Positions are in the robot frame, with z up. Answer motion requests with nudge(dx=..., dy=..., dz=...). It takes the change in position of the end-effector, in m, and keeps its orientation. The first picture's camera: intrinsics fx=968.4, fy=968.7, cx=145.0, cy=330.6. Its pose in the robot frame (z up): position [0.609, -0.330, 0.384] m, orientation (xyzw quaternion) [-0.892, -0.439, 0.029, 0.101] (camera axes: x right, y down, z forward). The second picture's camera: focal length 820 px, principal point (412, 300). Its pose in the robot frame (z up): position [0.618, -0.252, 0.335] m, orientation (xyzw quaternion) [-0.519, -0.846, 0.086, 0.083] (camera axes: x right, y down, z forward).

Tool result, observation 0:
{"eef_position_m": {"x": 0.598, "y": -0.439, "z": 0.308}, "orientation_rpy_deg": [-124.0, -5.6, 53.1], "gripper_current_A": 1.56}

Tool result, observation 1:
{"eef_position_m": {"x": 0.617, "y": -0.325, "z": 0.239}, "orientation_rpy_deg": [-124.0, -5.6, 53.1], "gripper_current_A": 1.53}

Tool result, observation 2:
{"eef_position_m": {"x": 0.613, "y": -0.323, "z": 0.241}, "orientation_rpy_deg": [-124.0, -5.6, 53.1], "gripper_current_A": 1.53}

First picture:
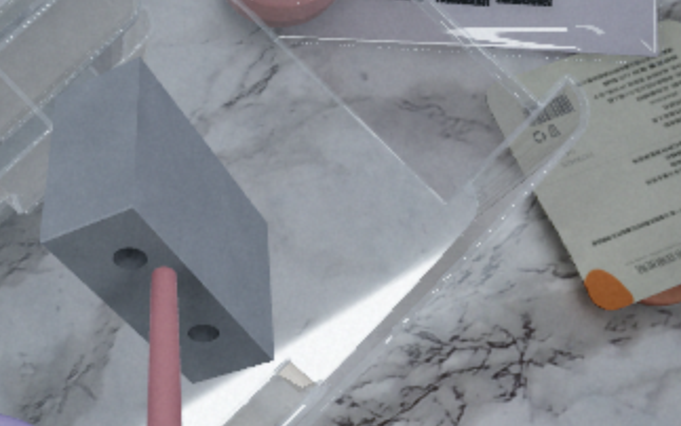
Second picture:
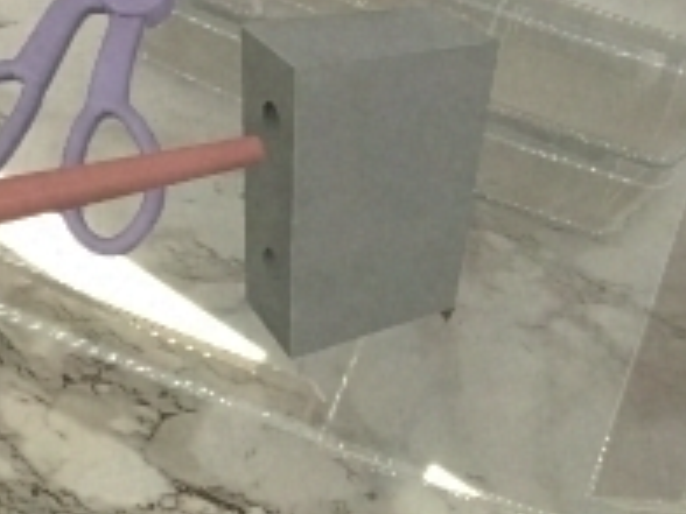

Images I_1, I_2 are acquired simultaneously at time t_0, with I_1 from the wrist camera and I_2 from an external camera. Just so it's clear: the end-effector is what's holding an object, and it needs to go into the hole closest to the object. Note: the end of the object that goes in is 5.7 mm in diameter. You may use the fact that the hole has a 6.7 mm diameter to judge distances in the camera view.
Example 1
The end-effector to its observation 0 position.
nudge(dx=-0.015, dy=-0.116, dz=0.067)
